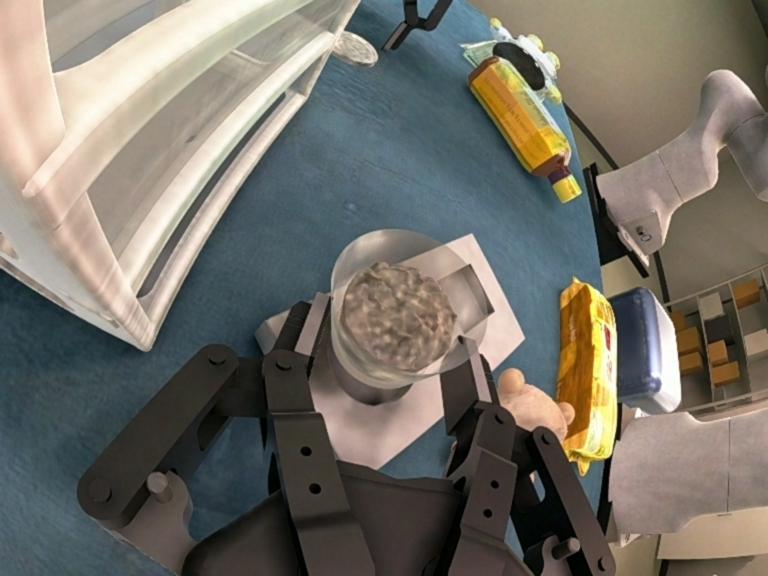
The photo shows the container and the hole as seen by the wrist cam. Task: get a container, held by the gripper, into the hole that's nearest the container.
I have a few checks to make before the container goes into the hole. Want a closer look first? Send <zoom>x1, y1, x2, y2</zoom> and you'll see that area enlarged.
<zoom>270, 210, 520, 460</zoom>
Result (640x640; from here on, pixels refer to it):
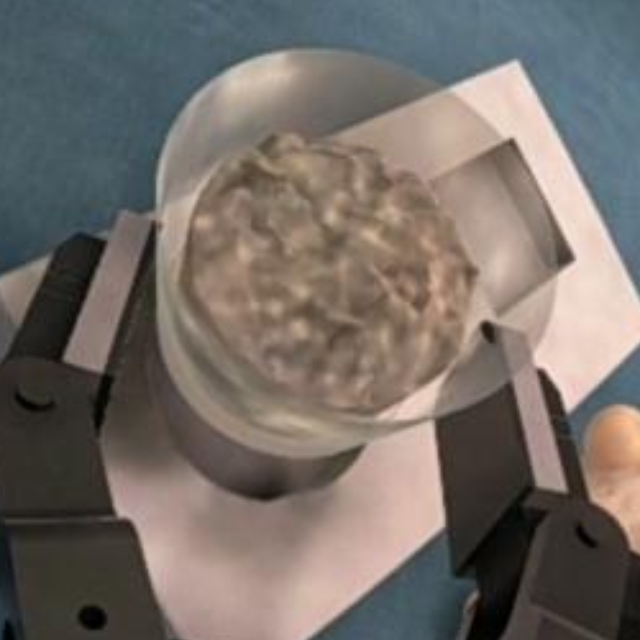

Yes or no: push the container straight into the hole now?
No. Swing the container's rear end 15° toward the bottom of the picture and 8° away from the viewer, pivoting on its leading end. Shift the container 5.3 mm toward the bottom of the picture and 1.8 mm away from the viewer. Then guide it straight in.

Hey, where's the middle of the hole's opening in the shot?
[272, 367]

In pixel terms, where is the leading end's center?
[289, 330]

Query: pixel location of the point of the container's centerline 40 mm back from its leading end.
[370, 213]

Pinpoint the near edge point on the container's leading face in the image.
[168, 377]

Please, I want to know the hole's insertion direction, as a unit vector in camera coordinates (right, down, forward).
[-0.51, 0.32, 0.80]

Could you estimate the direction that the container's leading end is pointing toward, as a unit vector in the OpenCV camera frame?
[-0.28, 0.52, 0.80]

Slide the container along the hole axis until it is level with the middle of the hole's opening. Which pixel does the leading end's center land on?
[255, 343]

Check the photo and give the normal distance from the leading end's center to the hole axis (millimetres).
5.6 mm

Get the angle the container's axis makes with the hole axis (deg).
18°
